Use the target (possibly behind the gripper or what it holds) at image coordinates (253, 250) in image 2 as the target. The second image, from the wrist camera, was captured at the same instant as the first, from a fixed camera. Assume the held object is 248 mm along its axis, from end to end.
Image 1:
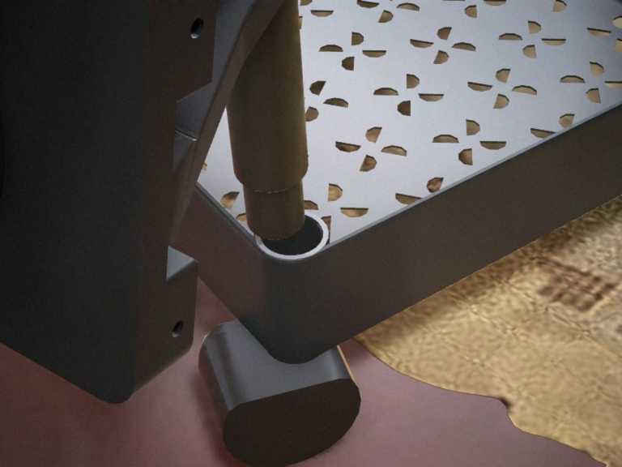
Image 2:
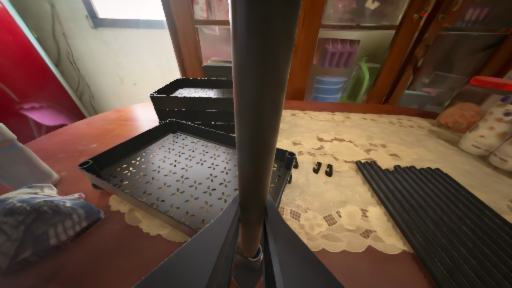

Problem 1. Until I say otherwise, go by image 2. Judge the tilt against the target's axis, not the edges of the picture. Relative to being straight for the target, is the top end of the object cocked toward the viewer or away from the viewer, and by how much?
Toward the viewer, 5°

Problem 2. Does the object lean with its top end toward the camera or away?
toward

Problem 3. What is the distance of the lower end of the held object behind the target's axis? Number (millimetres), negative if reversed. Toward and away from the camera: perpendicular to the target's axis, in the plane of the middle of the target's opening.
-0.9

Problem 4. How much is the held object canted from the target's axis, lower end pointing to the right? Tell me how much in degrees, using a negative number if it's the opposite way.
-1

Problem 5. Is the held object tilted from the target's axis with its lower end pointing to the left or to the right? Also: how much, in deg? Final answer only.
left, 1°

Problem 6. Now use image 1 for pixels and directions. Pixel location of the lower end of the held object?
(275, 220)

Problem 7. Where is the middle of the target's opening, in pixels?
(291, 234)

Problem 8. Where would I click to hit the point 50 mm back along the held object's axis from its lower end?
(260, 50)

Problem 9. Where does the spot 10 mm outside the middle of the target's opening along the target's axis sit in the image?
(290, 201)

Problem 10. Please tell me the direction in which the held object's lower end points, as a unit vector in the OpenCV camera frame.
[0.05, 0.69, 0.73]

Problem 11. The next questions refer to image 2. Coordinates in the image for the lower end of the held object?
(249, 249)

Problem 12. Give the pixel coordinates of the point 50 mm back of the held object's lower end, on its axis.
(251, 229)

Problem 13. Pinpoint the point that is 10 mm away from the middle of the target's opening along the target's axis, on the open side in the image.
(253, 246)

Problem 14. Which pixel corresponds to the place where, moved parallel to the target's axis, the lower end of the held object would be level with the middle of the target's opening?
(249, 251)

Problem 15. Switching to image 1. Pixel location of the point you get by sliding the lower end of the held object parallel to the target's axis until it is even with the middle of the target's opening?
(276, 230)

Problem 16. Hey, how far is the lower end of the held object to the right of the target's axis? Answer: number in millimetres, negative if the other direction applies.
-3.6
